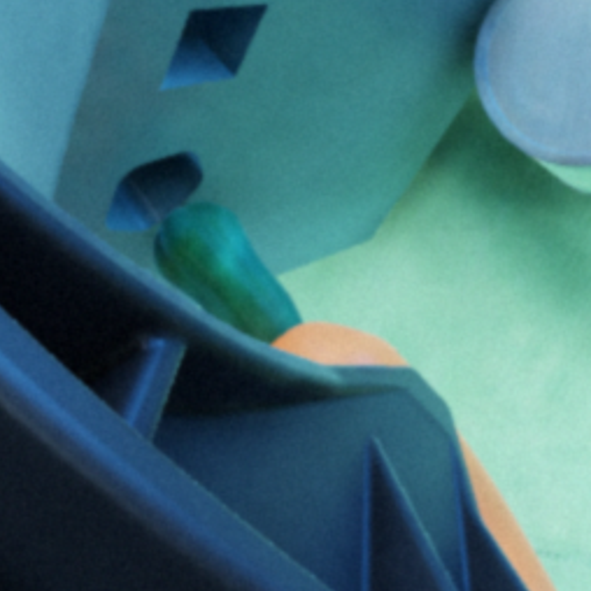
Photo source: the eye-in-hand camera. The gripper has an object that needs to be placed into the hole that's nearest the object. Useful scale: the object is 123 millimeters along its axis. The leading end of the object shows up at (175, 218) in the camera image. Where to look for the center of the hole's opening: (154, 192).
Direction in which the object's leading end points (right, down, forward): [-0.63, -0.72, 0.29]
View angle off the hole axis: 60 degrees
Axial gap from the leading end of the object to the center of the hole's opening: 3.2 mm
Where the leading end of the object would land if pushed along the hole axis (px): (166, 205)
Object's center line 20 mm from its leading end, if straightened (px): (236, 300)
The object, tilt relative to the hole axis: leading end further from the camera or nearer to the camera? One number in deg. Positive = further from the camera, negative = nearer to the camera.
-6
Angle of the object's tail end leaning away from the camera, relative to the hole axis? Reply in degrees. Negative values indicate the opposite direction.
6
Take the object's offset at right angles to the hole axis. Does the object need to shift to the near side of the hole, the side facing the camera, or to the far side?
near
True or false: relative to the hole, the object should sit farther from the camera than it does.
False
